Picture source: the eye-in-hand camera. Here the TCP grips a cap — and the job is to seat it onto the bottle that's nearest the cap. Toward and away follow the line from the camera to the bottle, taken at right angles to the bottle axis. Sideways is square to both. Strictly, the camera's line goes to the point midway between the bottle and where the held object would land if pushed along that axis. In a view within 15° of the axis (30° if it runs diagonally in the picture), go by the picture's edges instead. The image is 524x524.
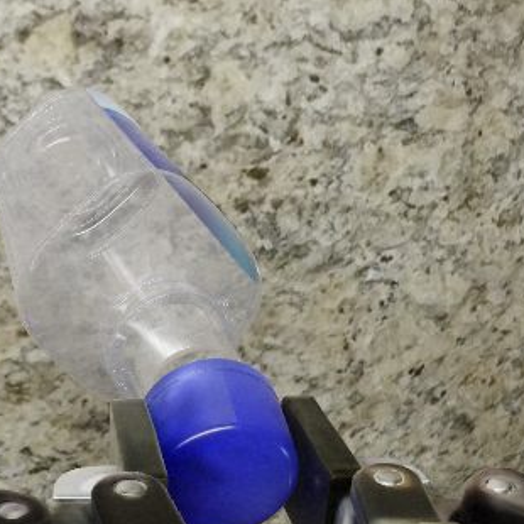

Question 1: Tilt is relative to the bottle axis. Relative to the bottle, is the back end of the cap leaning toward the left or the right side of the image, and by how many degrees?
Toward the left side, 9 degrees
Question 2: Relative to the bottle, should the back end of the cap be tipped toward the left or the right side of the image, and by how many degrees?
Toward the right side, 9 degrees
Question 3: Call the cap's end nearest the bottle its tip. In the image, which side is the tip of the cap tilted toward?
Right
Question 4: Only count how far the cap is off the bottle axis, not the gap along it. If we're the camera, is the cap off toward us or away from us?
toward us
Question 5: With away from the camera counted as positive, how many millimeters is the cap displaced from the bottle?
-1.7 mm
